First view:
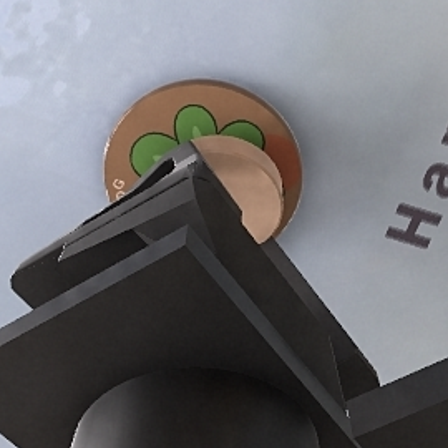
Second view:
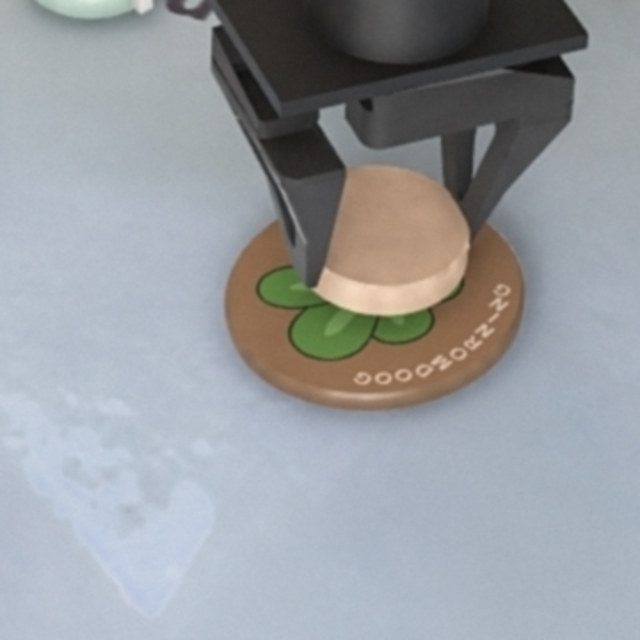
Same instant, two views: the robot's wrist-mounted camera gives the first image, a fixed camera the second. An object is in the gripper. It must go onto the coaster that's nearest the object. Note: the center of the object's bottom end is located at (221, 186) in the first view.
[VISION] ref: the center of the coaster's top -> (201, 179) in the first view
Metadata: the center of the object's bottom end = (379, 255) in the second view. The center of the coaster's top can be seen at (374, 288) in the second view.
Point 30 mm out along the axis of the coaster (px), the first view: (192, 216)
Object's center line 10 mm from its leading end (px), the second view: (381, 233)
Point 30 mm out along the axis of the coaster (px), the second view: (370, 220)
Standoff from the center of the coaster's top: 5.8 mm
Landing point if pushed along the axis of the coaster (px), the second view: (380, 268)
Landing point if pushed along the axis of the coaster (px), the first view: (222, 180)
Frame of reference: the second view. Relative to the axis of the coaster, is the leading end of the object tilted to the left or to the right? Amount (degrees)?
6° left
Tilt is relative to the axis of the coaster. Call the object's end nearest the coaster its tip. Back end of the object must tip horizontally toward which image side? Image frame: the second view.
Left
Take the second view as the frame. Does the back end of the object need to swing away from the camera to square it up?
Yes
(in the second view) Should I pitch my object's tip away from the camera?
No.
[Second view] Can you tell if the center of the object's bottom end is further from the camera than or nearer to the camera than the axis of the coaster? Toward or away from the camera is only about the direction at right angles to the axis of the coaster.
Further
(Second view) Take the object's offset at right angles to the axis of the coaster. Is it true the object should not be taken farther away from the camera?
Yes
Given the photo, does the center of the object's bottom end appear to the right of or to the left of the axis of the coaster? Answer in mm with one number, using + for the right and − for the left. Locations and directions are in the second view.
+2.3
